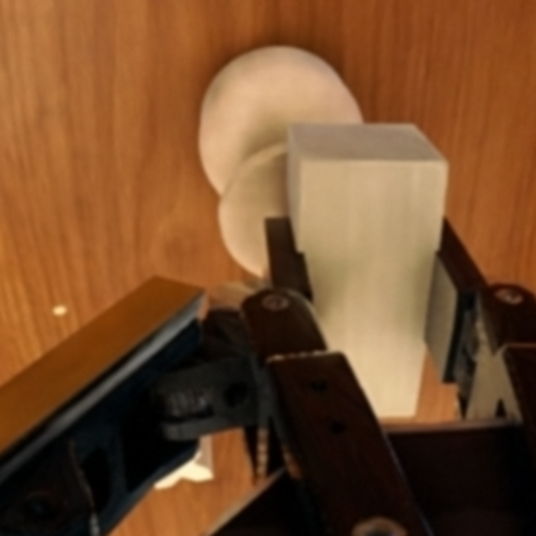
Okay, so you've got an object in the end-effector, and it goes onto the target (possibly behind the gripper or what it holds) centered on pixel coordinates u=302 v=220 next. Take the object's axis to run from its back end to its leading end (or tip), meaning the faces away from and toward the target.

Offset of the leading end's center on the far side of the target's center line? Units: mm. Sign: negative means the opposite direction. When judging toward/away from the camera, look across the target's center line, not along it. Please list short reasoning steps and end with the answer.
Leading end at (344, 244), target at (302, 220)
Gap along the axis ≈ 7.9 mm
Pushed straight on, it lands at (338, 226)
Its miss has a component of 15.5 px to the far side
Scale that way ≈ 3.26 px/mm
Offset = 15.5 / 3.26 = 4.8 mm
Answer: +4.8
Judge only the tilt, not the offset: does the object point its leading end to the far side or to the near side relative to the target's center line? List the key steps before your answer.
Leading end at (344, 244)
20 mm back along its center line: (357, 283)
If it were straight, that would be at (361, 298)
The difference has a component of 14.8 px to the near side
At about 3.4 px/mm, that's 14.8 / 3.4 = 4.4 mm
Its back end leans asin(4.4 / 20) = 13° that way, so its leading end points to the far side
Answer: Far side
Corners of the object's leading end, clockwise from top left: (288, 122), (414, 123), (391, 350), (279, 351)
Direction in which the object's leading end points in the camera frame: [0.05, -0.32, 0.95]
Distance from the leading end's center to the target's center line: 9.5 mm
